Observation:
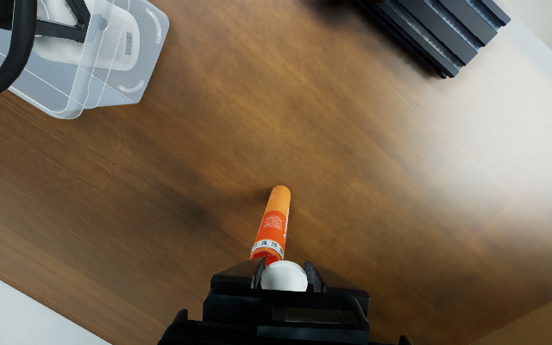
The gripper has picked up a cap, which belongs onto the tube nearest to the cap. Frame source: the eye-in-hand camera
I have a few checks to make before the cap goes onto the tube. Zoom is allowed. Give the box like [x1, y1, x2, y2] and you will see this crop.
[240, 205, 380, 345]
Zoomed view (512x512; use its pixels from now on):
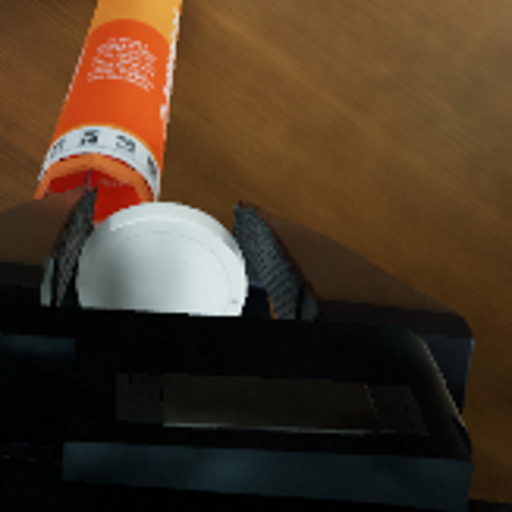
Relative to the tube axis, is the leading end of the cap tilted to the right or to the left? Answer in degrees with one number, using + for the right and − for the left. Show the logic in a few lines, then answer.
Leading end at (161, 270)
10 mm back along its center line: (161, 310)
If it were straight, that would be at (156, 311)
The difference has a component of 3.9 px to the right
At about 5.19 px/mm, that's 3.9 / 5.19 = 0.8 mm
Its rear end leans asin(0.8 / 10) = 5° that way, so its leading end points to the left
=> -5
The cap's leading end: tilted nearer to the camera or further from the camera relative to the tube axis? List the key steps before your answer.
If it were straight, the cap would be seen about 46° from end-on
It's seen about 43° from end-on
Its rear end leans 46 - 43 = 3° nearer to the camera, so its leading end points further from the camera
=> Further
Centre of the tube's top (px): (92, 216)
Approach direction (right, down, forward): [0.12, -0.33, 0.94]
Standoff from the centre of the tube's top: 11.5 mm
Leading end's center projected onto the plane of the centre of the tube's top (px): (165, 228)
